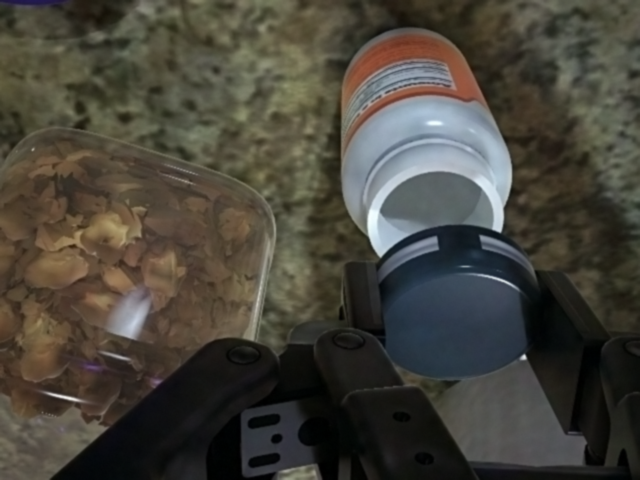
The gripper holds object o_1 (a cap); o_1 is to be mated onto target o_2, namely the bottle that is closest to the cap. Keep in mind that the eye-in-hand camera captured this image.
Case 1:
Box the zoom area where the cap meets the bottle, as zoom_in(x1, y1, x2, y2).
zoom_in(340, 190, 610, 460)
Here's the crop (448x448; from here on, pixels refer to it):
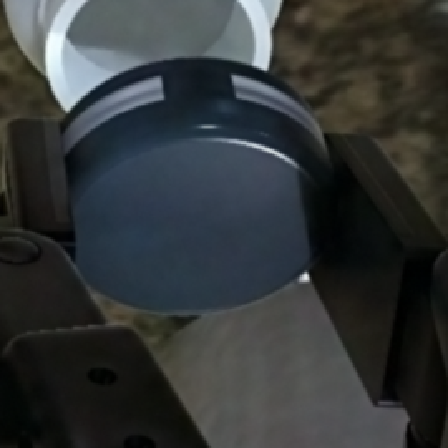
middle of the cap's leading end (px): (183, 158)
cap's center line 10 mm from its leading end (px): (191, 209)
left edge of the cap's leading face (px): (51, 180)
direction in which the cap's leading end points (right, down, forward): [0.03, -0.66, 0.75]
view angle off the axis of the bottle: 31°
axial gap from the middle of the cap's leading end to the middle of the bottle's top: 25.5 mm
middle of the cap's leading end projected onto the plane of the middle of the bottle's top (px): (163, 67)
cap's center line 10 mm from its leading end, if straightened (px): (192, 200)
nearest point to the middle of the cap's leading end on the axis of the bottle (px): (177, 145)
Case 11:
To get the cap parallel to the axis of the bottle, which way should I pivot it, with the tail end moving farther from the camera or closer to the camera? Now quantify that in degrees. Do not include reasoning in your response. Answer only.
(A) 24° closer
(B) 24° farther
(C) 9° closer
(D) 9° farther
C
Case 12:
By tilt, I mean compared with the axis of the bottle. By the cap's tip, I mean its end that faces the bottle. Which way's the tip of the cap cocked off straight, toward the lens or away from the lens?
Toward
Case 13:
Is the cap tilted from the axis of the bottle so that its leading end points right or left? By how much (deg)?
3° right
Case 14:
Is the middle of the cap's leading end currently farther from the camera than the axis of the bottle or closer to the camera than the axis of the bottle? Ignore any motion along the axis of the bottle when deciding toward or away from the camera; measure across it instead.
farther
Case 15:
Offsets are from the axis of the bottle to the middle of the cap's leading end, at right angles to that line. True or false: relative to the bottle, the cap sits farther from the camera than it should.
True
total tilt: 9°
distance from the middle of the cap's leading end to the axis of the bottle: 2.6 mm
